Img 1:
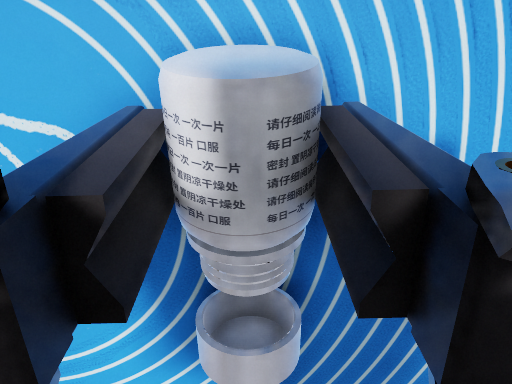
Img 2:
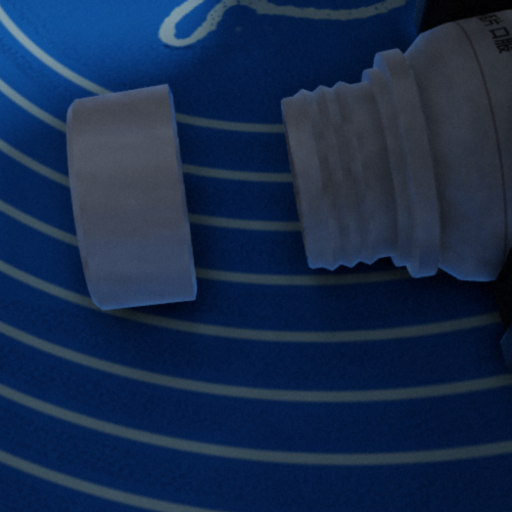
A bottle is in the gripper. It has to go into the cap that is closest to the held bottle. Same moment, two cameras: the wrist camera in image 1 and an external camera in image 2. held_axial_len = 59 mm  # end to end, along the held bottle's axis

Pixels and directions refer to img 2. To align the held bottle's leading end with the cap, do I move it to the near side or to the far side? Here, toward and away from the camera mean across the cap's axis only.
Near side
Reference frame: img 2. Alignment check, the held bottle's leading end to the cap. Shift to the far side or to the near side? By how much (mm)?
1.6 mm to the near side
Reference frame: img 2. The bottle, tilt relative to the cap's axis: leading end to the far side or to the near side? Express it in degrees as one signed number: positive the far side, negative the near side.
4
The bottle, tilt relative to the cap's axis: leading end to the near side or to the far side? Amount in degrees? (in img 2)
4° to the far side
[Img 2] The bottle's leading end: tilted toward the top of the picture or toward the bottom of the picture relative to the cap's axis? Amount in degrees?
3° down
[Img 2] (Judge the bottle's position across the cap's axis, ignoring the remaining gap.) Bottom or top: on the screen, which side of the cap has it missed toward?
bottom
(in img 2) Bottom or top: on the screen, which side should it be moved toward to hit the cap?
top
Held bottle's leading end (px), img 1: [247, 266]
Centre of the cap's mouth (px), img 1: [248, 313]
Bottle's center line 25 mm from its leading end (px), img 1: [245, 191]
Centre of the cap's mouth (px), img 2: [184, 192]
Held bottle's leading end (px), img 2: [294, 184]
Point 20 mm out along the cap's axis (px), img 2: [325, 172]
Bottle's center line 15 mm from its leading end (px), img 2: [403, 164]
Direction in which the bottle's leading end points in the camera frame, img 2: [-0.95, 0.16, 0.26]
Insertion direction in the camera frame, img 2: [-0.97, 0.12, 0.19]
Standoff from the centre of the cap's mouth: 15.8 mm
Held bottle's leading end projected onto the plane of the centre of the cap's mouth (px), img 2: [185, 199]
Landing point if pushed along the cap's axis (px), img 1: [248, 309]
